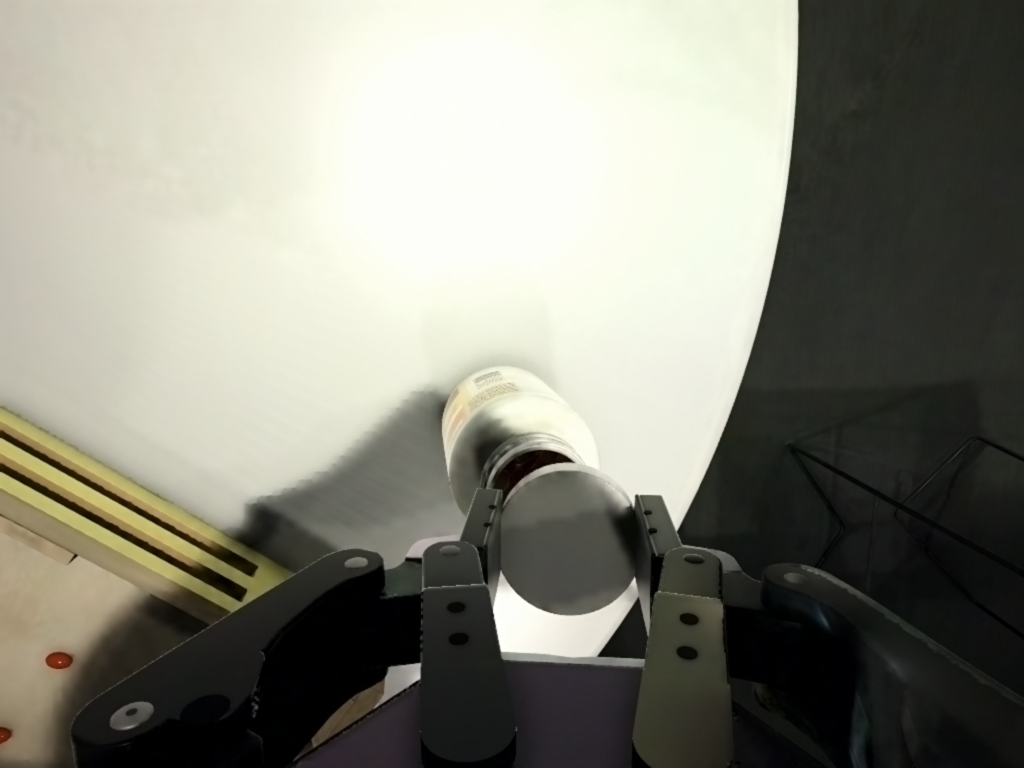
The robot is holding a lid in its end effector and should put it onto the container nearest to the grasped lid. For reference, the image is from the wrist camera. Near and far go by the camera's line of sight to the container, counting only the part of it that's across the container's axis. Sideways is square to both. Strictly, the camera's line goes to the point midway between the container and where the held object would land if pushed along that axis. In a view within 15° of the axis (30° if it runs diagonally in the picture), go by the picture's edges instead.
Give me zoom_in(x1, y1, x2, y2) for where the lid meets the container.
zoom_in(440, 380, 700, 640)
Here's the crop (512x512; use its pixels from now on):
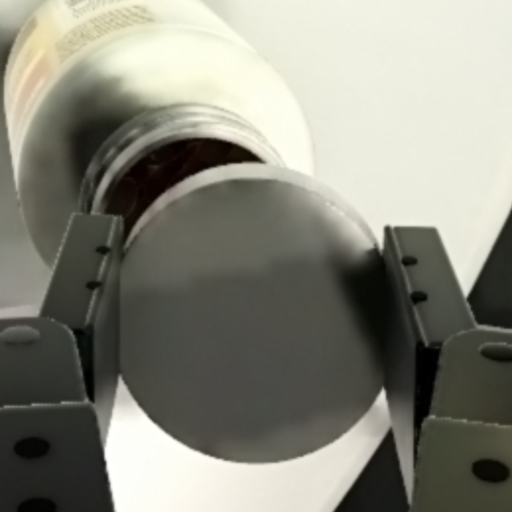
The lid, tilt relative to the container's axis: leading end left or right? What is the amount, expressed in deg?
7° right
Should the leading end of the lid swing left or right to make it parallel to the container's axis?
Left
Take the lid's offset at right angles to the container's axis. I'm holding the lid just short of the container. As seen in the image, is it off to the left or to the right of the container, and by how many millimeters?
To the right, 2.0 mm
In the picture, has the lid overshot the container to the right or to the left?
It has overshot to the right.
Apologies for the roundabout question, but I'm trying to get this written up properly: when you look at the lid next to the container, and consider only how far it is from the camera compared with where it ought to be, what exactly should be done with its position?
Move it closer to the camera
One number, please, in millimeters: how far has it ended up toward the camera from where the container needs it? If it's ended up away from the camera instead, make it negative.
-1.1 mm
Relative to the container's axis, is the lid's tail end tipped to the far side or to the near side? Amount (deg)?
15° to the near side
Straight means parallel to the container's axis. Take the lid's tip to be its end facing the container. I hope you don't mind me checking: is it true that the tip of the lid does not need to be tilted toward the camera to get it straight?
No
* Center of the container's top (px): (197, 228)
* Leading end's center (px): (251, 300)
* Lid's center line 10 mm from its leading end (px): (252, 319)
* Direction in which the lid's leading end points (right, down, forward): [0.08, -0.04, 1.00]
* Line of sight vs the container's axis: 24°
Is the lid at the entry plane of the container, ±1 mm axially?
No
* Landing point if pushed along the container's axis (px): (210, 227)
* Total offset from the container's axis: 2.2 mm
